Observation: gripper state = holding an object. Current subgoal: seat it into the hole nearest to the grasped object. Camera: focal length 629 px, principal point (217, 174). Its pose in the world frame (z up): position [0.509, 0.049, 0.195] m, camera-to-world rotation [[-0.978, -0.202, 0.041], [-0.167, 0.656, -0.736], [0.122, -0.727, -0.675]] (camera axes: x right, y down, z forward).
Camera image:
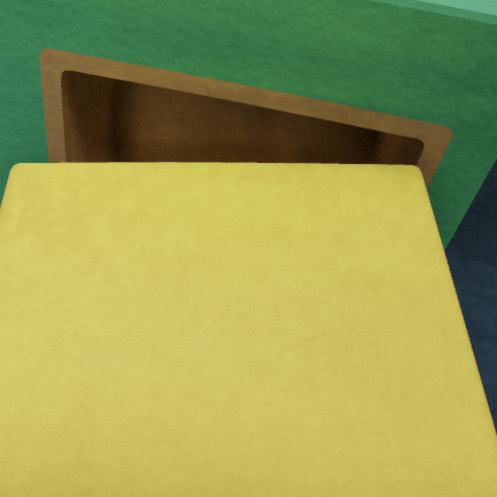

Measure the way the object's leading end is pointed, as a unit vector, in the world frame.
[0.18, -0.98, 0.08]
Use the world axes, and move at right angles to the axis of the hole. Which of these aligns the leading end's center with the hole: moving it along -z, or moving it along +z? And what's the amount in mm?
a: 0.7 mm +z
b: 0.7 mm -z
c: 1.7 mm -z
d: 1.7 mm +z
b
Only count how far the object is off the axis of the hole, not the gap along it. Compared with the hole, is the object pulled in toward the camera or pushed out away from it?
Pulled in
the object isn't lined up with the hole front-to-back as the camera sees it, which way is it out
forward, toward the camera
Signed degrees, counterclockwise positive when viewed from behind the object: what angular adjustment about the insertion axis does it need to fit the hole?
-6
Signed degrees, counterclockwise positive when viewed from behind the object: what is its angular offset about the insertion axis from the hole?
+6
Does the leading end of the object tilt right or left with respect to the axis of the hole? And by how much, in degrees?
left, 11°
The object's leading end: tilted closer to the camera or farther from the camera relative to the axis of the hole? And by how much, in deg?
closer, 4°
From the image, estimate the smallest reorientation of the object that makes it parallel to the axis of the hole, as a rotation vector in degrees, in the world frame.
[5, 0, -11]
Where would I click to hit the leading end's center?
(214, 275)
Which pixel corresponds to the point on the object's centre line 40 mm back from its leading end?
(214, 475)
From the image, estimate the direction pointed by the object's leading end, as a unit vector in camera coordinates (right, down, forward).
[-0.01, -0.74, 0.67]
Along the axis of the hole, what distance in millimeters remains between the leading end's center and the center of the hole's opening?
13.4 mm
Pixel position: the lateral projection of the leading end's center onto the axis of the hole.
(208, 276)
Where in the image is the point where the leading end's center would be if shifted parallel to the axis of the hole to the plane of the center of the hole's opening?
(224, 229)
